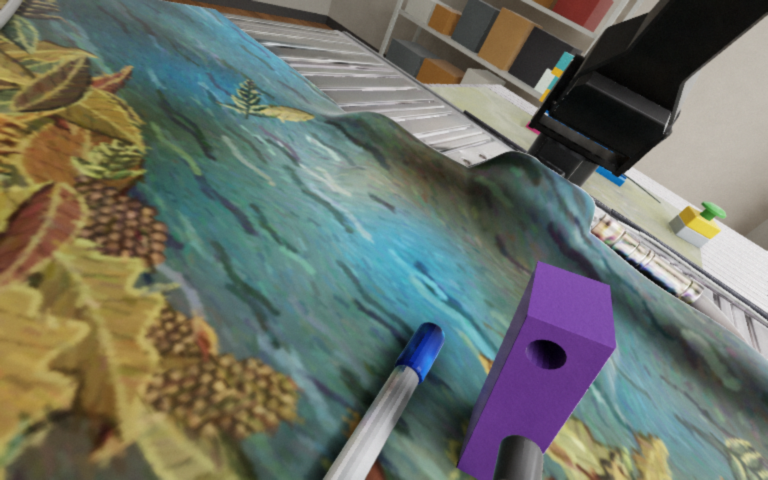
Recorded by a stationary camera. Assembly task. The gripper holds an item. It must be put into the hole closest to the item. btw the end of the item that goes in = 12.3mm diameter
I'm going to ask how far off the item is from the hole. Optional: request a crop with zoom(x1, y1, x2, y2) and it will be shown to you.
zoom(480, 290, 670, 480)
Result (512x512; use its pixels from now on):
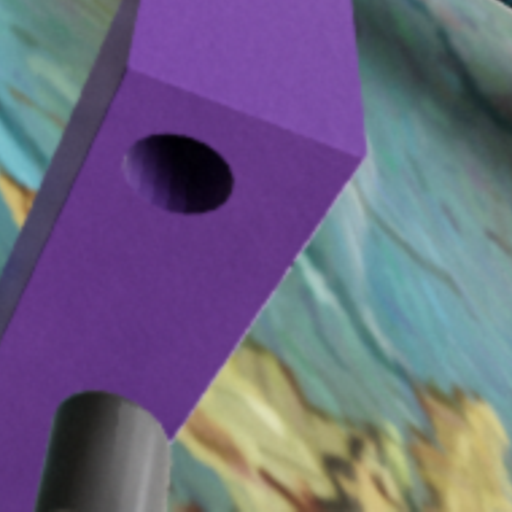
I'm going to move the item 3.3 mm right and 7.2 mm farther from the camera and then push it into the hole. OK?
Not yet. That move goes the wrong way. Shift the item 3.3 mm right and 7.2 mm closer to the camera. Then push it straight in.
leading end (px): [113, 421]
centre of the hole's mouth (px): [177, 174]
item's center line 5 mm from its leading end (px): [106, 462]
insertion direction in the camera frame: [0.42, -0.44, 0.79]
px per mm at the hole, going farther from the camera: 5.9
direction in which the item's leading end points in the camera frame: [0.42, -0.42, 0.80]
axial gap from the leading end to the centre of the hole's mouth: 32.5 mm
